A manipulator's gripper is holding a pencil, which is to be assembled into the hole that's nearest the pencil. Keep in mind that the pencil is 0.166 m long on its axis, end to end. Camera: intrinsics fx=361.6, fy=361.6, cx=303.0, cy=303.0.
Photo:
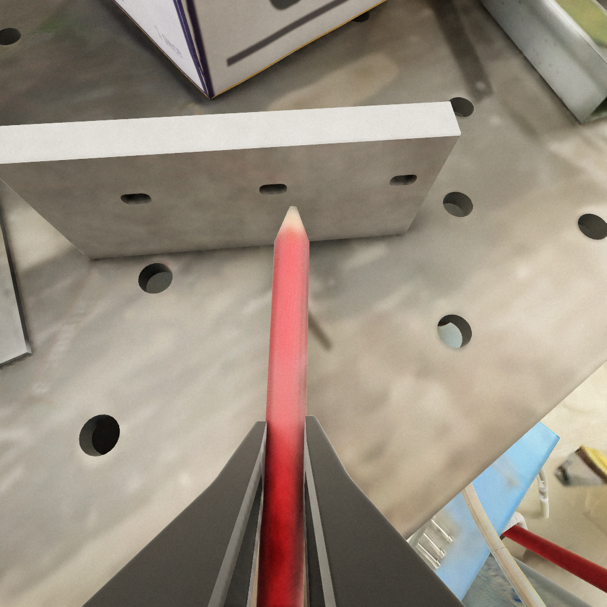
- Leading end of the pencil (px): (293, 207)
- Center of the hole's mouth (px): (273, 189)
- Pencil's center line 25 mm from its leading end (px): (291, 267)
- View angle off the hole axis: 52°
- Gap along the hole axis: 8.4 mm
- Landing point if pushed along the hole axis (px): (290, 189)
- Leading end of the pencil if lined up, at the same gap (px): (275, 207)

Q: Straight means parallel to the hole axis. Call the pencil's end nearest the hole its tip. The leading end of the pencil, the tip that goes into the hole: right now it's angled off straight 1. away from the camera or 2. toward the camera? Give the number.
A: 2

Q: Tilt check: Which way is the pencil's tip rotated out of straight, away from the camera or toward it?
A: The tip is rotated 2° toward the camera.

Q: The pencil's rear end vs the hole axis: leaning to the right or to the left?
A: Left

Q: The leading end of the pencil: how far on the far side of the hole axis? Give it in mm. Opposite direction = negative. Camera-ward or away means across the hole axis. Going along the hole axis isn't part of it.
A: 0.9
